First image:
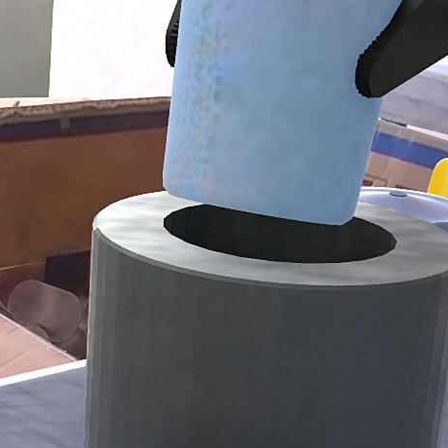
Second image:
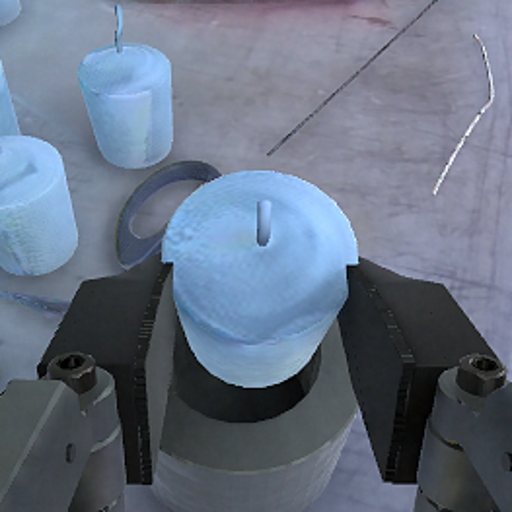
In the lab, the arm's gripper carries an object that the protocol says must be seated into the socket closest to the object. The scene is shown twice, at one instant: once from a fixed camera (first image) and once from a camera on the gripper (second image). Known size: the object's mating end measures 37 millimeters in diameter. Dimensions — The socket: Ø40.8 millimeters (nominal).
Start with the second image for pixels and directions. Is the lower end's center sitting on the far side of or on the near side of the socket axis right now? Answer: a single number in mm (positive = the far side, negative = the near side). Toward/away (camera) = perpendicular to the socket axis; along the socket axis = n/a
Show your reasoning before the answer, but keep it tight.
The second image: lower end at x=252, y=326, socket at x=241, y=349
The first image: lower end at x=255, y=208, socket at x=279, y=229
Let g be the gap along the axis, d the offset away from the second image's camera, and s the offset to the right in the second image
s ≈ 2.6 mm
In the second image it looks 6.0 mm out along the axis: 0.52 g + 0.86 d - 0.01 s = 6.0
In the first image it looks 3.2 mm out along the axis: 0.97 g - 0.22 d + 0.11 s = 3.2
Solving: g = 4.0 mm, d = 4.6 mm
=> 4.6

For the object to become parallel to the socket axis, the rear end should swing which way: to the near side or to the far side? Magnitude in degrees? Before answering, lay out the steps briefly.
If it were straight, the object would be seen about 33° from end-on
It's seen about 21° from end-on
Its rear end leans 33 - 21 = 12° to the near side, so its lower end points to the far side
=> 12 degrees to the far side

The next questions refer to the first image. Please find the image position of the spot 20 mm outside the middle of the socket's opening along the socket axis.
x=290, y=116

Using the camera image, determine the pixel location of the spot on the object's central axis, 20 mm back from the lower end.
x=276, y=93

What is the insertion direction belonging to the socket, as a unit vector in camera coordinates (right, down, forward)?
[-0.07, 0.95, 0.29]

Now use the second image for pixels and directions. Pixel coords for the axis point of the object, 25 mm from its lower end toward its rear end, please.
x=257, y=284

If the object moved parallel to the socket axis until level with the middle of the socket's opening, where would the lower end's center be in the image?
x=252, y=334

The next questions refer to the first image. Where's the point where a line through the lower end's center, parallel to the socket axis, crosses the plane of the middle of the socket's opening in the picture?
x=253, y=231

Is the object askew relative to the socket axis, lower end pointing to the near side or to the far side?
near side
